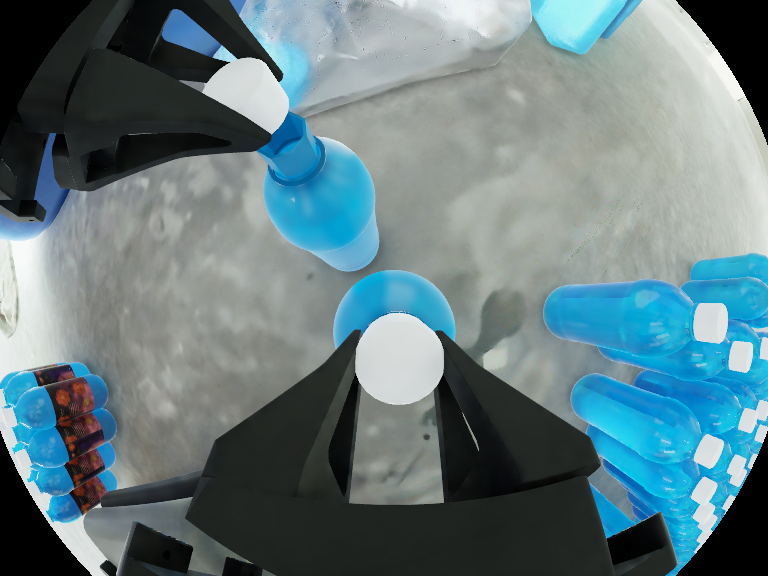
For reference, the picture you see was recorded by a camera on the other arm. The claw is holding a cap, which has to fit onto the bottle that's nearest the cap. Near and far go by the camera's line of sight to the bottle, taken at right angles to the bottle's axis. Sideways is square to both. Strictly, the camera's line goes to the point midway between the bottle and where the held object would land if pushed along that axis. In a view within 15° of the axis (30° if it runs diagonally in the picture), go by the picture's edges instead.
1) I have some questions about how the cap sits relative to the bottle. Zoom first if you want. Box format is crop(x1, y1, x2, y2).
crop(170, 40, 330, 200)
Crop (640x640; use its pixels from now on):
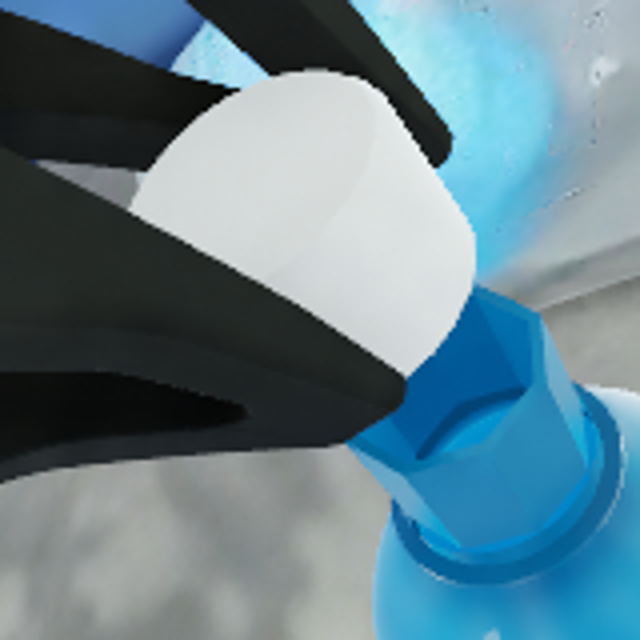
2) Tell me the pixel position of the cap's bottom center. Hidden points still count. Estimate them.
(347, 295)
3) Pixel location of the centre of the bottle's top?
(441, 375)
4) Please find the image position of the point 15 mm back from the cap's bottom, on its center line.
(284, 228)
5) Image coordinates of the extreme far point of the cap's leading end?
(300, 223)
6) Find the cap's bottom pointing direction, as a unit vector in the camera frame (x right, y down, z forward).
[0.06, -0.05, 1.00]
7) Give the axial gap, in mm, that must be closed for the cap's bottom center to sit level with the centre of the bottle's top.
6 mm
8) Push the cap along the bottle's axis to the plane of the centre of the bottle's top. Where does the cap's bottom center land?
(368, 326)
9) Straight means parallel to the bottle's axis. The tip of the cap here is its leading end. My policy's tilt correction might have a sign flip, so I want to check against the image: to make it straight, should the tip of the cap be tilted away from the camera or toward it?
The tip should be tilted toward the camera.
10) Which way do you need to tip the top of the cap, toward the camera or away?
away
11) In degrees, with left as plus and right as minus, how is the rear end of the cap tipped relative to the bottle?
+5.2°
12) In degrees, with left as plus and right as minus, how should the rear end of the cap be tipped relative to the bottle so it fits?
-5.2°
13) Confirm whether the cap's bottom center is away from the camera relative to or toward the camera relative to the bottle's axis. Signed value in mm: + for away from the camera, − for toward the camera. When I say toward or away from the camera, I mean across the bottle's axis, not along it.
13
